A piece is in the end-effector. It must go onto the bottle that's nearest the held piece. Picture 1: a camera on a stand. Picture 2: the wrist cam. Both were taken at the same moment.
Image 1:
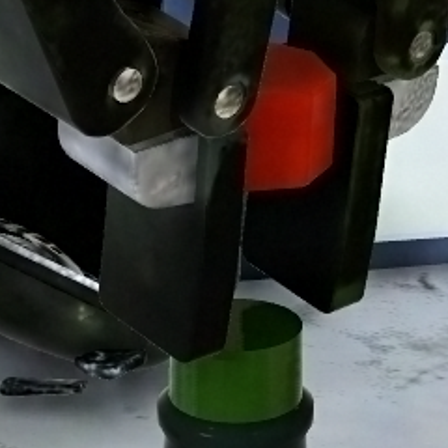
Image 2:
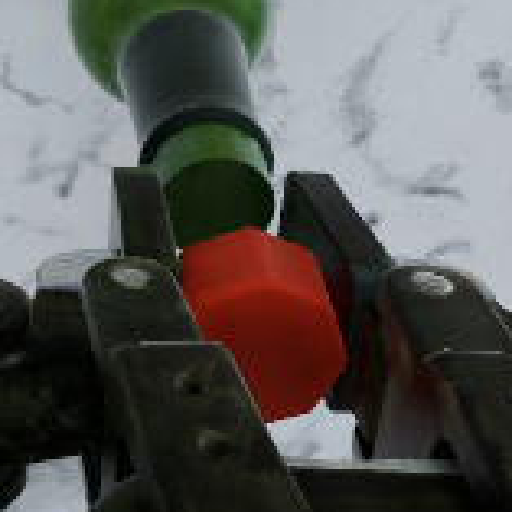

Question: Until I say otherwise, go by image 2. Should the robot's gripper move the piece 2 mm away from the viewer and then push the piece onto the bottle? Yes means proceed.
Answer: No. Swing the piece's tail end 5° away from the viewer, pivoting on its leading end. Then make that move, and push it straight on.
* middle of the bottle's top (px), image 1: (236, 324)
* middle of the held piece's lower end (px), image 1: (247, 157)
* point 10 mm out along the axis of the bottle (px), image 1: (236, 262)
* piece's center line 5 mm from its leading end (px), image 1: (249, 126)
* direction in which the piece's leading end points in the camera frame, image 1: [-0.07, 0.91, 0.41]
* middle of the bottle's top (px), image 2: (215, 209)
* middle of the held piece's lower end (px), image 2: (239, 301)
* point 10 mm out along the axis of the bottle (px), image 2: (223, 244)
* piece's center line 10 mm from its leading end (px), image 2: (252, 341)
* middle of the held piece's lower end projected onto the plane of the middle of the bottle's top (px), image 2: (214, 199)
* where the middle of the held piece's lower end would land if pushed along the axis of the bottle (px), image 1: (247, 327)
